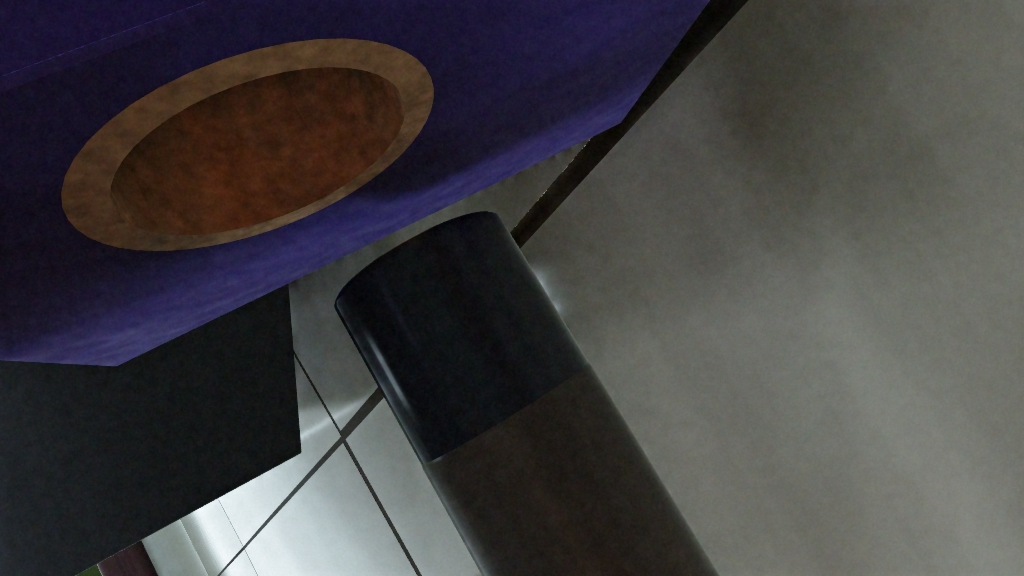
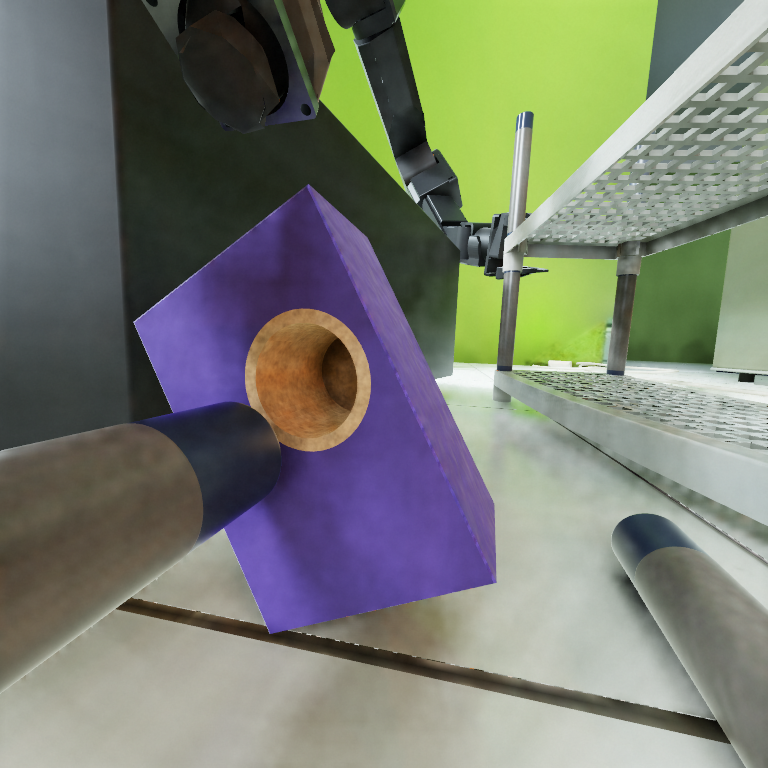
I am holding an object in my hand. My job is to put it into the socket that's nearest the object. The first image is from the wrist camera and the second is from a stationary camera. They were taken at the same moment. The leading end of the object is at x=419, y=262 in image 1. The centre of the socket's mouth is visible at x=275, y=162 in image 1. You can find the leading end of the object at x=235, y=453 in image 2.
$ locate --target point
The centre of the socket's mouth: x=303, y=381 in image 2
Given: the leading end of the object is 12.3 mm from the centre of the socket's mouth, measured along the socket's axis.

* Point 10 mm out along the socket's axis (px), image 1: x=320, y=249
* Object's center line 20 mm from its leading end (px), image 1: x=497, y=396
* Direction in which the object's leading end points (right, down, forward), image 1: [-0.51, -0.85, 0.12]
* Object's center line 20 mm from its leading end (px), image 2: x=153, y=490
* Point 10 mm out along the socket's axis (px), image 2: x=278, y=385
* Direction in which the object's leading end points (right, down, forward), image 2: [0.25, -0.11, 0.96]
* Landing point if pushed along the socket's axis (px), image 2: x=270, y=439
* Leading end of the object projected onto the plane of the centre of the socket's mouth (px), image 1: x=375, y=180

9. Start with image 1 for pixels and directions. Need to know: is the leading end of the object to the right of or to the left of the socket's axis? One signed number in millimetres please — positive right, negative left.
8.9

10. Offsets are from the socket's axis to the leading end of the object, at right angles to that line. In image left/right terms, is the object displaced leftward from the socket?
No

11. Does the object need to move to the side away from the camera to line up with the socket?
No

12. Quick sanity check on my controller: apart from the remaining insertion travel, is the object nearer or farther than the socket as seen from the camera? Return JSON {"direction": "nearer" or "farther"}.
{"direction": "farther"}

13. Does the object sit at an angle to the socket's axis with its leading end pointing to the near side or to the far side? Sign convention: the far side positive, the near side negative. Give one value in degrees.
3

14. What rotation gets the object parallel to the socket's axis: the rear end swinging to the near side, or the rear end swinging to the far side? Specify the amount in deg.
3° to the far side
